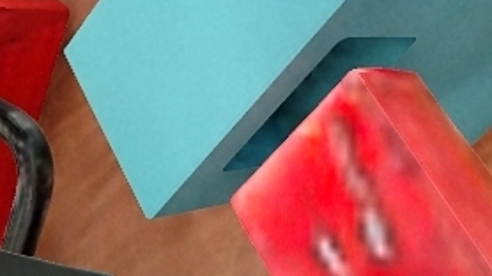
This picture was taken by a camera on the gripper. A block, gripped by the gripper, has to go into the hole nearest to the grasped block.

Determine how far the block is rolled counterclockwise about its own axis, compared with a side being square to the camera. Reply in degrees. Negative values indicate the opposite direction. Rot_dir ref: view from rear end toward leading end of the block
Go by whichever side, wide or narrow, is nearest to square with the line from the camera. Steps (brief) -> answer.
Across its leading end, its midline runs from (262, 195) to (386, 65)
Square to the camera, that would run from (235, 189) to (405, 77)
So it's rolled about 31° counterclockwise
Answer: 31
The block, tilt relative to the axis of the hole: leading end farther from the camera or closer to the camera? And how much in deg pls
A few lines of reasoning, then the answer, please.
Leading end at (321, 132)
20 mm back along its center line: (401, 255)
If it were straight, that would be at (399, 258)
The difference has a component of 1.3 px closer to the camera
At about 1.54 px/mm, that's 1.3 / 1.54 = 0.8 mm
Its rear end leans asin(0.8 / 20) = 2° that way, so its leading end points farther from the camera
Answer: Farther, 2 degrees
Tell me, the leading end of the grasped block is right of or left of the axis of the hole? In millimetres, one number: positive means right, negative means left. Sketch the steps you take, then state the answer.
Leading end at (321, 132), hole at (319, 104)
Gap along the axis ≈ 3.8 mm
Pushed straight in, it lands at (308, 110)
Its miss has a component of 12.9 px left
Scale that way ≈ 7.31 px/mm
Offset = 12.9 / 7.31 = 1.8 mm
Answer: -1.8
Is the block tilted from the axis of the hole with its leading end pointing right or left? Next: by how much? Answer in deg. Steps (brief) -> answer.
Leading end at (321, 132)
20 mm back along its center line: (401, 255)
If it were straight, that would be at (399, 258)
The difference has a component of 3.5 px right
At about 7.96 px/mm, that's 3.5 / 7.96 = 0.4 mm
Its rear end leans asin(0.4 / 20) = 1° that way, so its leading end points left
Answer: Left, 1 degree
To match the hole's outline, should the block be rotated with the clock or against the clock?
against
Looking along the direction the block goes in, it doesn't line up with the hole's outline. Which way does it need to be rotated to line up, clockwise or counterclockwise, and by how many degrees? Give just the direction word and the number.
counterclockwise 5
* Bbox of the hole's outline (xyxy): [219, 36, 419, 172]
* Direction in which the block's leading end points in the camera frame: [-0.54, -0.72, 0.43]
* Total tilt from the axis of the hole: 3 degrees
